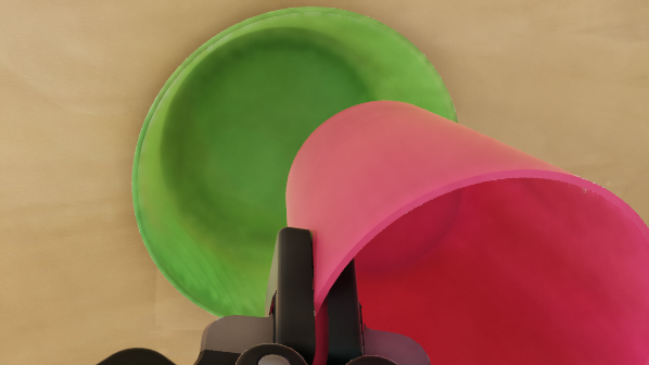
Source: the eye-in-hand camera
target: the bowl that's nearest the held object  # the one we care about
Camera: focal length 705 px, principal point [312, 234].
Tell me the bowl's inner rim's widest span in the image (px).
332 px
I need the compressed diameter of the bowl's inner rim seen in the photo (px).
299 px
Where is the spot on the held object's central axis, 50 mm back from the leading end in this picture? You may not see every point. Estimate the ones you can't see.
[431, 267]
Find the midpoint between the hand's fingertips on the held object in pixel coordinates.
[307, 265]
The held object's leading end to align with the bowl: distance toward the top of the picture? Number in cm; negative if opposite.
-0.99
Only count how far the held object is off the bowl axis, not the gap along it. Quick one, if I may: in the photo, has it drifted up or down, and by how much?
Up, 9.9 mm
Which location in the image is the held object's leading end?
[376, 190]
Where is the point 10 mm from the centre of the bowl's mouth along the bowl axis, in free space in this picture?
[313, 193]
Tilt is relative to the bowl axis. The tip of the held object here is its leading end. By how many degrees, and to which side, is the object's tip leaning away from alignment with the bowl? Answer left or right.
4 degrees, right
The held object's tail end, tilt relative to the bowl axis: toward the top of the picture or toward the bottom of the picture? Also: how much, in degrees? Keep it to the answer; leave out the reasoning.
down, 1°
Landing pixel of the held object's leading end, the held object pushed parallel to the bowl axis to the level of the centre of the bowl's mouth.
[341, 153]
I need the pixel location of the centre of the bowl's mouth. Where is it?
[305, 183]
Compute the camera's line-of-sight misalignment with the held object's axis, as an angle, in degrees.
27°
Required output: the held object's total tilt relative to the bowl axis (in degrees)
4°
